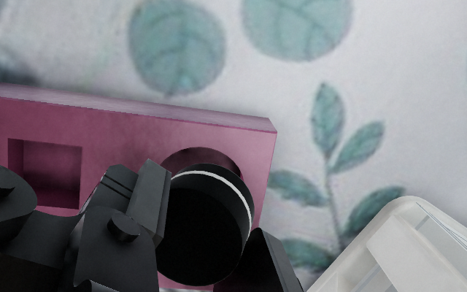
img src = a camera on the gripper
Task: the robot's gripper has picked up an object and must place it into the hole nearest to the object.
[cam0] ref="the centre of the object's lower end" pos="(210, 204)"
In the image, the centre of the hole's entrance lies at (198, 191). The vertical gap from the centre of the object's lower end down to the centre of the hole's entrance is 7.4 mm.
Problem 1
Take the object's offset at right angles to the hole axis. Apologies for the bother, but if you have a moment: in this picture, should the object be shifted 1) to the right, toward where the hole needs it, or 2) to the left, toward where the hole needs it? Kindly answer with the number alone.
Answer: 2
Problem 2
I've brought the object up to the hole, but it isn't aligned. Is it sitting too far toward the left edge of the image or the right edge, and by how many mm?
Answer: The right edge, 3 mm
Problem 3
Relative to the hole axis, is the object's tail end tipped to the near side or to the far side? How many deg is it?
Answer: near side, 1.1 deg
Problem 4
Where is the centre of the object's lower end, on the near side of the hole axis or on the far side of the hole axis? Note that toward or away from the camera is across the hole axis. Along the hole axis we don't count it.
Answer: far side
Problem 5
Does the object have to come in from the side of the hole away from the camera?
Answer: Yes
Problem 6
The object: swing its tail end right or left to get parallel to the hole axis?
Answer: right
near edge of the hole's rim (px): (194, 146)
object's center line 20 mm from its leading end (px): (188, 239)
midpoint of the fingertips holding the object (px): (193, 240)
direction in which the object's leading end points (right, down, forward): [0.23, -0.32, 0.92]
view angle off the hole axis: 25.2 deg
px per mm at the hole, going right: 3.3
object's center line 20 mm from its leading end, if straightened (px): (214, 240)
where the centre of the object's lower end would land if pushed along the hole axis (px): (209, 193)
